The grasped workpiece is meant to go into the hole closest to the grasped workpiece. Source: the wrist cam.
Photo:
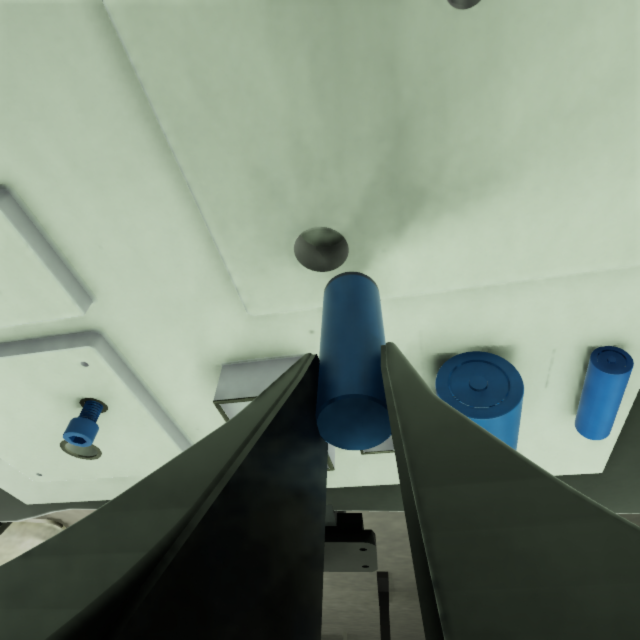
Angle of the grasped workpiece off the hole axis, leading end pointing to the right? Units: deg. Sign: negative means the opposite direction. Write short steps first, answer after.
Leading end at (351, 295)
30 mm back along its center line: (352, 361)
If it were straight, that would be at (351, 377)
The difference has a component of 0.5 px to the left
At about 4.2 px/mm, that's 0.5 / 4.2 = 0.1 mm
Its rear end leans asin(0.1 / 30) = 0° that way
Final answer: 0

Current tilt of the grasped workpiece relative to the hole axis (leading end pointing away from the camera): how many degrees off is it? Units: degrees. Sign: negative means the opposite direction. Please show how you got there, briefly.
Leading end at (351, 295)
30 mm back along its center line: (352, 361)
If it were straight, that would be at (351, 377)
The difference has a component of 14.5 px nearer to the camera
At about 2.66 px/mm, that's 14.5 / 2.66 = 5.5 mm
Its rear end leans asin(5.5 / 30) = 11° that way, so its leading end points further from the camera
Final answer: 11

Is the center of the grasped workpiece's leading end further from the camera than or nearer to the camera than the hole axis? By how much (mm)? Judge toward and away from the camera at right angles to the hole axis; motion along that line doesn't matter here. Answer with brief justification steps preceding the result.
Leading end at (351, 295), hole at (321, 250)
Gap along the axis ≈ 16.0 mm
Pushed straight in, it lands at (351, 261)
Its miss has a component of 9.9 px further from the camera
Scale that way ≈ 2.6 px/mm
Offset = 9.9 / 2.6 = 3.8 mm
Final answer: 3.8 mm further

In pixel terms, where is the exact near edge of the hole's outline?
(321, 227)

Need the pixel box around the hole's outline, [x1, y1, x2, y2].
[294, 227, 348, 271]

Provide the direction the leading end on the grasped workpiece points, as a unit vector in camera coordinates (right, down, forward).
[0.05, -0.56, 0.82]

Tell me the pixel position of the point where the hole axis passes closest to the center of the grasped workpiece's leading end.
(318, 284)
